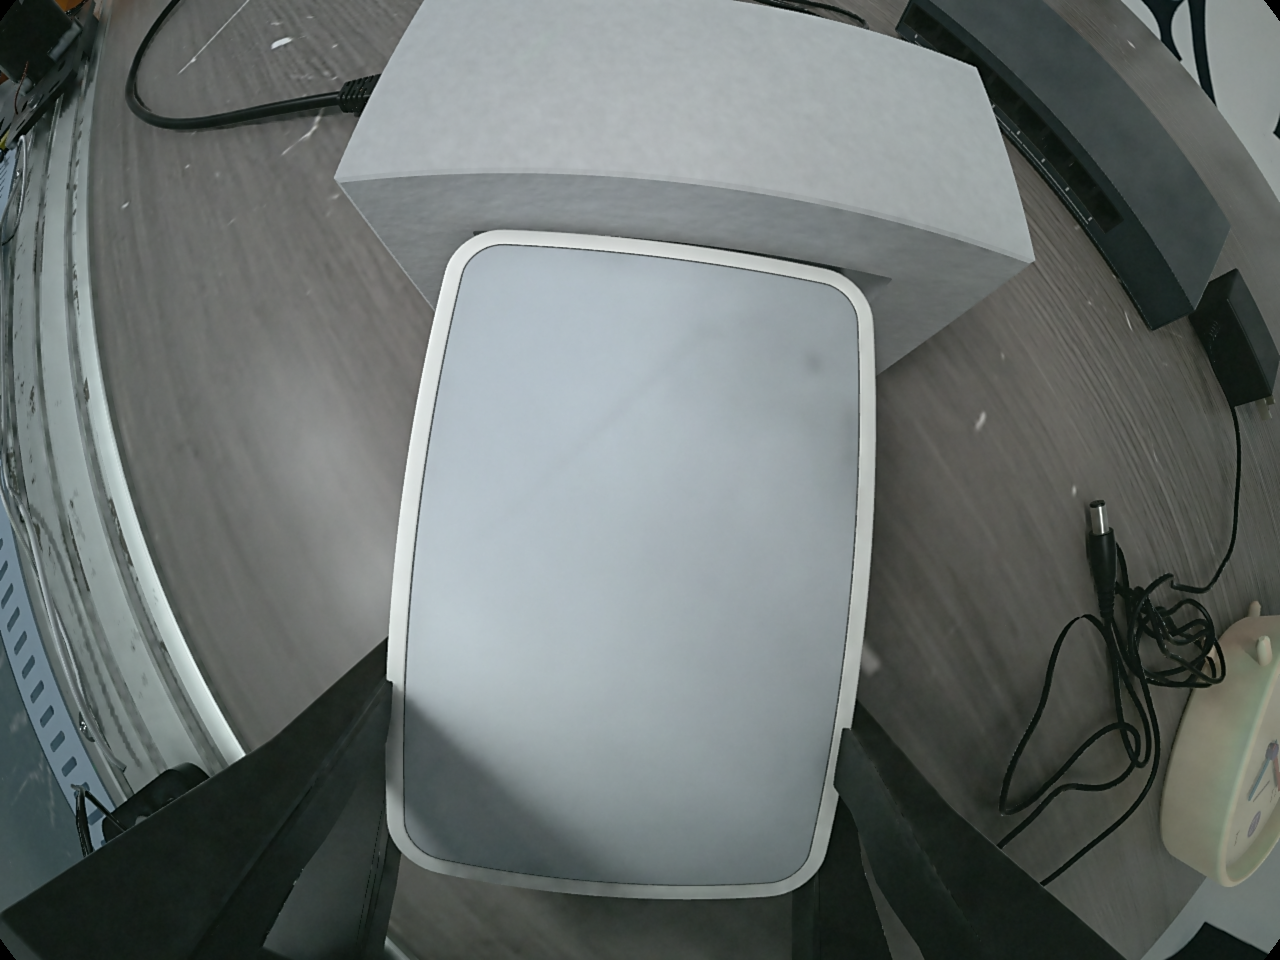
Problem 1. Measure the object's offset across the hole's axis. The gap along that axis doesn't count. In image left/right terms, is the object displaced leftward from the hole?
Yes
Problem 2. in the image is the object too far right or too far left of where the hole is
too far left
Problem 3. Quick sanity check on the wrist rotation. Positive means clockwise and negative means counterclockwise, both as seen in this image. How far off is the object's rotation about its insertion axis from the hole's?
2°
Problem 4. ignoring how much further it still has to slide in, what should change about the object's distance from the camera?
make it farther
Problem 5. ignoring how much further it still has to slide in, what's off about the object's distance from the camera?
it's too close
